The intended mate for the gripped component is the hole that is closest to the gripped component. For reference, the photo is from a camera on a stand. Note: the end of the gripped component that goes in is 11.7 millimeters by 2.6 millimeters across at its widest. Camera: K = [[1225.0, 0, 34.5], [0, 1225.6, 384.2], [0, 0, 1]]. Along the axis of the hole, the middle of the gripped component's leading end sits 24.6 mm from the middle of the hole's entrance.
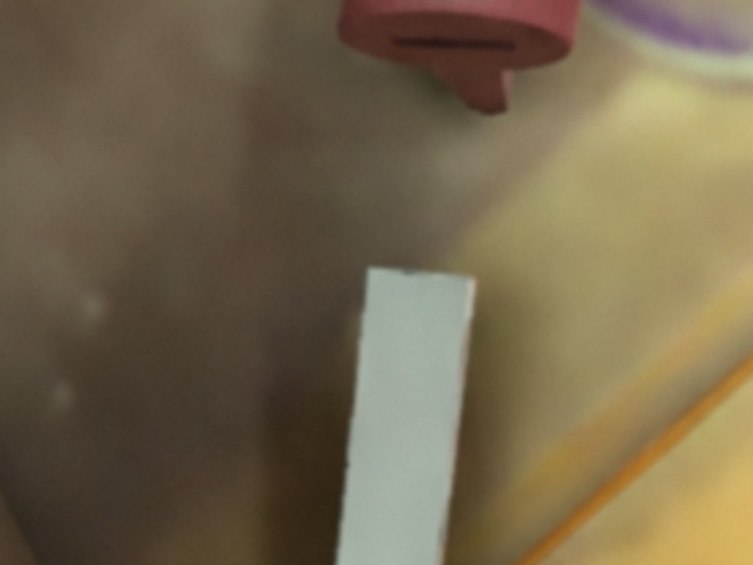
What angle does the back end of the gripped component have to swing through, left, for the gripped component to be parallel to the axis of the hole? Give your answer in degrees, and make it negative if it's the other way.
3
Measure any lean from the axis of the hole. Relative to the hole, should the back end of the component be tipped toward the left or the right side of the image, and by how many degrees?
Toward the left side, 3 degrees
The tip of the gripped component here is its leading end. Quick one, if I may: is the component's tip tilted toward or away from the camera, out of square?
Toward
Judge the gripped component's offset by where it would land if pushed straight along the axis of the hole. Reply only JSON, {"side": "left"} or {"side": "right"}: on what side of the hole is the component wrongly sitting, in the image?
{"side": "right"}
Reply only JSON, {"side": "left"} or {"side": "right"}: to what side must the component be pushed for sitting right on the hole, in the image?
{"side": "left"}
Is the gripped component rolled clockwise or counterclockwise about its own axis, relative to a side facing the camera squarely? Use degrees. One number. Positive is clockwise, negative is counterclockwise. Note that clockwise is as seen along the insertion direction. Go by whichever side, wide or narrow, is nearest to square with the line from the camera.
-12
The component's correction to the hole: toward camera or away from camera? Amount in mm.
Toward camera, 2 mm.
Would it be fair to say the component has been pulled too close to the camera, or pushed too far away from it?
pushed
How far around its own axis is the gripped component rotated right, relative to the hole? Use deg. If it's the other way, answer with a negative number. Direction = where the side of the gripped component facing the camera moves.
-2
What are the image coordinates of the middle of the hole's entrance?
(451, 43)
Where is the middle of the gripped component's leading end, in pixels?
(420, 271)
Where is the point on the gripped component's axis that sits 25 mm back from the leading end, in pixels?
(396, 488)
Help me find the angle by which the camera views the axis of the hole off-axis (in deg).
76°
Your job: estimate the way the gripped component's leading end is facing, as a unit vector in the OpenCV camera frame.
[0.06, -0.98, -0.19]
